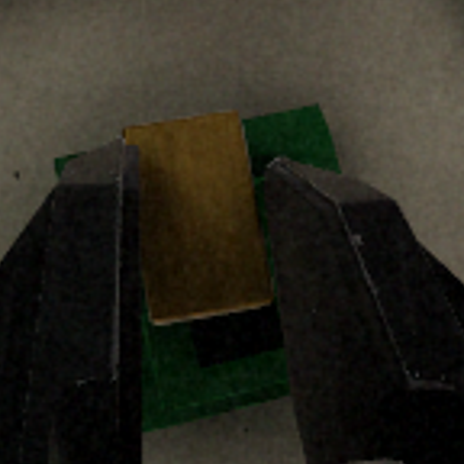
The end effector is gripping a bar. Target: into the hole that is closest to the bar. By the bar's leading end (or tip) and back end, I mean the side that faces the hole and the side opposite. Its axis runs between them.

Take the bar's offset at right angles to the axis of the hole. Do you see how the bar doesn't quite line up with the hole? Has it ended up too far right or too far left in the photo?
It's ended up too far left.

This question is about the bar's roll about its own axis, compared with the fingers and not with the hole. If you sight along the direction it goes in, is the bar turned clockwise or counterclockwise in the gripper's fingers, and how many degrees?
Counterclockwise, 9.3 degrees

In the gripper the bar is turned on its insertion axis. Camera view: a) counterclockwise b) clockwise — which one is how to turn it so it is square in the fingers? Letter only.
b

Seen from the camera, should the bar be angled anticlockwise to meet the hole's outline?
Yes

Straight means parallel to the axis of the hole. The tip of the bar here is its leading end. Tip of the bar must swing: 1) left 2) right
1

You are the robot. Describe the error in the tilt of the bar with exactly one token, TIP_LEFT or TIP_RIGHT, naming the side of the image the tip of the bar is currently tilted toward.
TIP_RIGHT

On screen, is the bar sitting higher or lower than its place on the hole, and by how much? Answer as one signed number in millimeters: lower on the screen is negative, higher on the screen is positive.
+7 mm

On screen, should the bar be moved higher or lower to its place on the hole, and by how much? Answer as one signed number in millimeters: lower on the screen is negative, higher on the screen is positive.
-7 mm

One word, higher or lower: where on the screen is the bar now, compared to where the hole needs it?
higher
